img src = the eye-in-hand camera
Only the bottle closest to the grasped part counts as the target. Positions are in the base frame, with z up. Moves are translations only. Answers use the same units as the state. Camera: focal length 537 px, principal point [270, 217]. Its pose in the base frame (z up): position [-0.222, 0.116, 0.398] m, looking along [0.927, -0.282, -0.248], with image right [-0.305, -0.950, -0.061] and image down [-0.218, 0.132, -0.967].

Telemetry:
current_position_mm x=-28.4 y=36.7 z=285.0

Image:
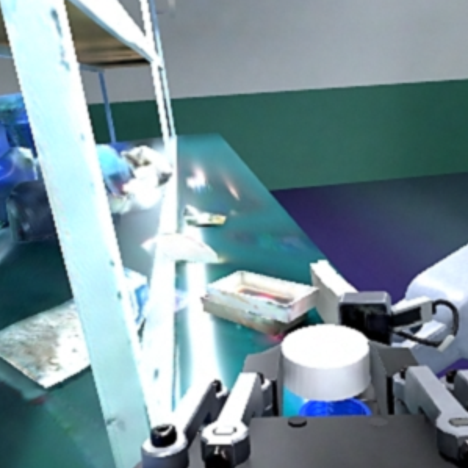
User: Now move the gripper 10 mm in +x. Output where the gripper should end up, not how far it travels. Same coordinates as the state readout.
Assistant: x=-18.4 y=36.7 z=285.0
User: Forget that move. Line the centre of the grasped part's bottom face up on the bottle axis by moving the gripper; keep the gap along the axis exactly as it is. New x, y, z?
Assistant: x=-34.6 y=36.2 z=285.0
